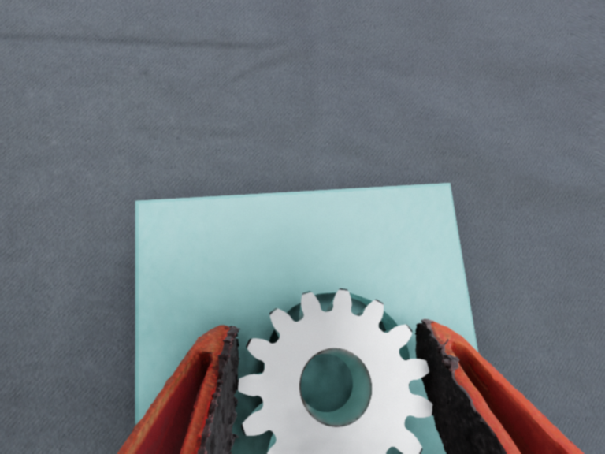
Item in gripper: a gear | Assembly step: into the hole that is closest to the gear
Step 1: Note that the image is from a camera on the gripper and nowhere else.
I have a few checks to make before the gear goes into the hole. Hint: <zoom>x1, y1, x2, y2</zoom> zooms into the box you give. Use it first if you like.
<zoom>190, 94, 550, 454</zoom>
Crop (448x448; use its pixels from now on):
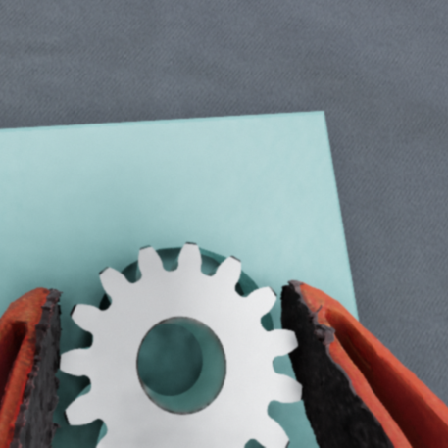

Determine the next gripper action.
Swing the gear's back end 3.3° to the right and 9.2° toward the bottom of the picture, pivoting on its leading end. Shift the gear 4.4 mm to the right and 3.4 mm toward the top of the picture. Then push it straight in.
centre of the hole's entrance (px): (184, 339)
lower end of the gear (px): (169, 358)
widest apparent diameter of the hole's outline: 193 px
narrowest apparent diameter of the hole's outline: 180 px
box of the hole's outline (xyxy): [93, 246, 274, 438]
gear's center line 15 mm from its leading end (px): (175, 361)

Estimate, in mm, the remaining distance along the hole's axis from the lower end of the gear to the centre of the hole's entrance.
Hard to tell from nearly end-on: about 0 to 11 mm. A look from the side would help.
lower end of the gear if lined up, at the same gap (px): (188, 342)
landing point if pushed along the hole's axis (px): (166, 355)
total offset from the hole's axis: 5.5 mm
